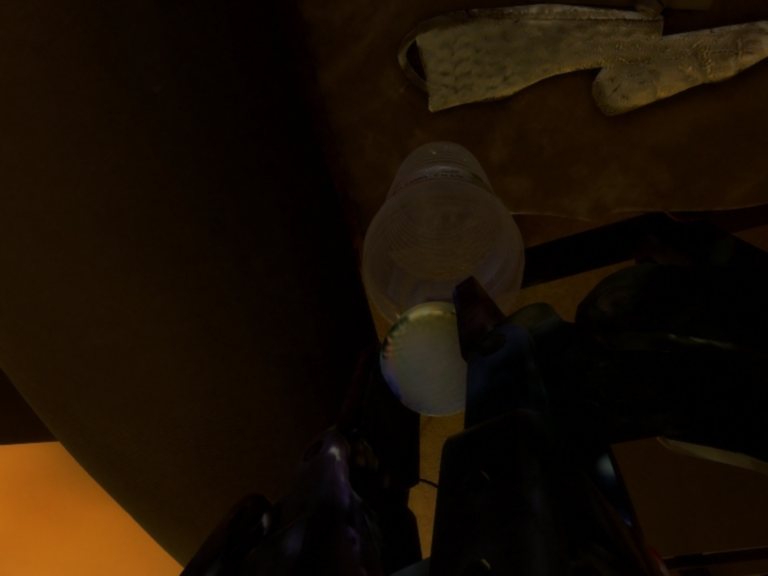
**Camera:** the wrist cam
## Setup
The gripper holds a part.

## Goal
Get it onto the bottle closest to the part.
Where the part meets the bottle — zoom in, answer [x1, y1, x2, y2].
[320, 250, 520, 450]
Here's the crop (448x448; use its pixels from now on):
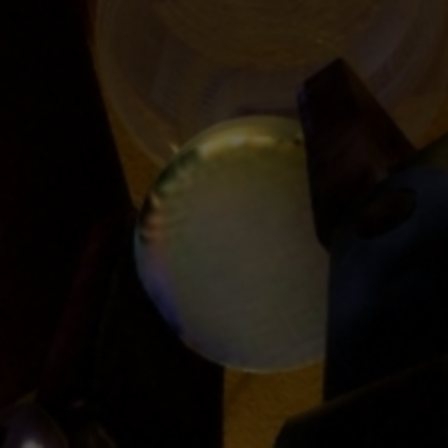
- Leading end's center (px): (265, 230)
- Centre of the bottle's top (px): (276, 163)
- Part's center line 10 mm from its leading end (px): (253, 256)
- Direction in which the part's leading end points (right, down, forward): [0.26, -0.15, 0.95]
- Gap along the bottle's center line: 15.2 mm

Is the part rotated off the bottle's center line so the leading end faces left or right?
Right

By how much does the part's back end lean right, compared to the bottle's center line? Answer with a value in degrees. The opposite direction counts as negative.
-8

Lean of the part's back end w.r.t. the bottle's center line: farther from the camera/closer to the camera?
Closer
